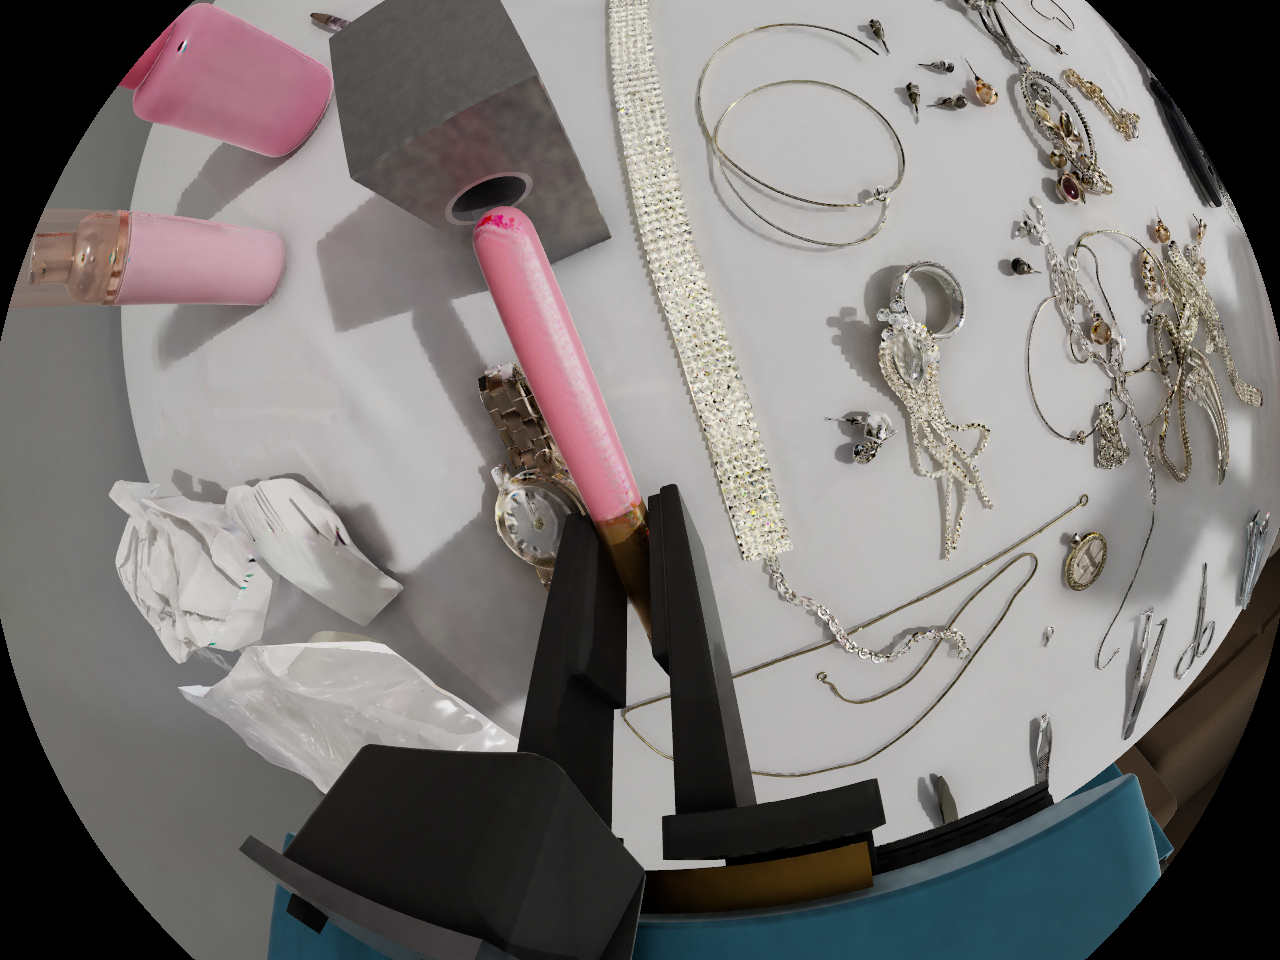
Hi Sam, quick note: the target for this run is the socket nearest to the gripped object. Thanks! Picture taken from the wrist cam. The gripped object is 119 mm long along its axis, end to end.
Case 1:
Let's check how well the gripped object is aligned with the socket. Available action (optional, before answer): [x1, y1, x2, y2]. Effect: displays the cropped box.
[340, 180, 620, 460]
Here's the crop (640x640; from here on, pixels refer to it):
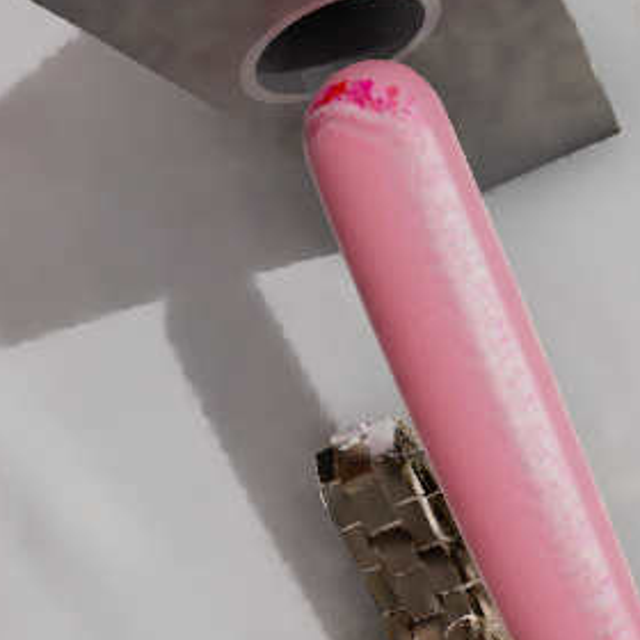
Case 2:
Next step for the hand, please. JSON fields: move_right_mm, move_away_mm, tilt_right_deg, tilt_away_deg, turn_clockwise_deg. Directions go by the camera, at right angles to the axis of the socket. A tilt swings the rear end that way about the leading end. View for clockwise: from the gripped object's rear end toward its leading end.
{"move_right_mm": 0.1, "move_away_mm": -3.3, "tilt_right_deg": -1, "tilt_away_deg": -12, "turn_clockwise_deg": 0}
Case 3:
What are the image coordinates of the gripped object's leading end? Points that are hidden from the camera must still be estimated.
[348, 68]
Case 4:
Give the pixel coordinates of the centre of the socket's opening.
[340, 44]
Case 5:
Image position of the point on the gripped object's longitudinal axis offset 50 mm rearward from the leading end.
[556, 562]
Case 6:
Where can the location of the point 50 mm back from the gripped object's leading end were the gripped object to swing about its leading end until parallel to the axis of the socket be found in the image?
[551, 580]
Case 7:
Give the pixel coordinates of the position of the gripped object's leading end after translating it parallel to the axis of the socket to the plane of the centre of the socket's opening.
[345, 61]
